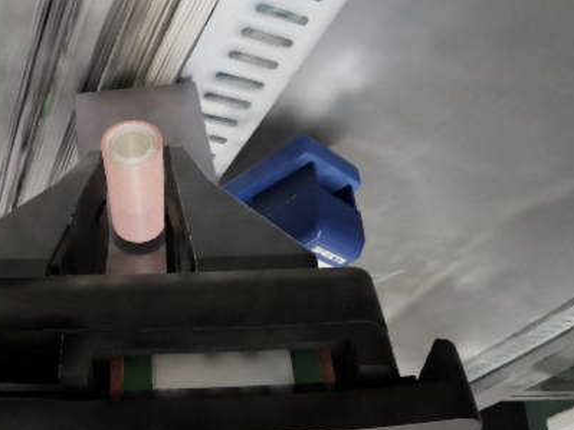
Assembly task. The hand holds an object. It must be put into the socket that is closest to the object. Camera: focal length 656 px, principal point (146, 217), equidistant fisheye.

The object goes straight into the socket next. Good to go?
Yes. It's lined up and straight, so slide it straight in.
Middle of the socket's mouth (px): (139, 229)
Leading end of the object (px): (139, 219)
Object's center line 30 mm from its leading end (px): (132, 155)
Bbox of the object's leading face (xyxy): [112, 197, 165, 242]
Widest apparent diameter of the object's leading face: 53 px
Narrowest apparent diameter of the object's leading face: 44 px
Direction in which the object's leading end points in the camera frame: [0.04, 0.53, 0.85]
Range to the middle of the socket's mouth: 19.0 cm
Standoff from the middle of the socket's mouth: 4.9 mm
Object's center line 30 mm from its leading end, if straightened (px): (134, 155)
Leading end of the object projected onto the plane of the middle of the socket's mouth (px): (139, 228)
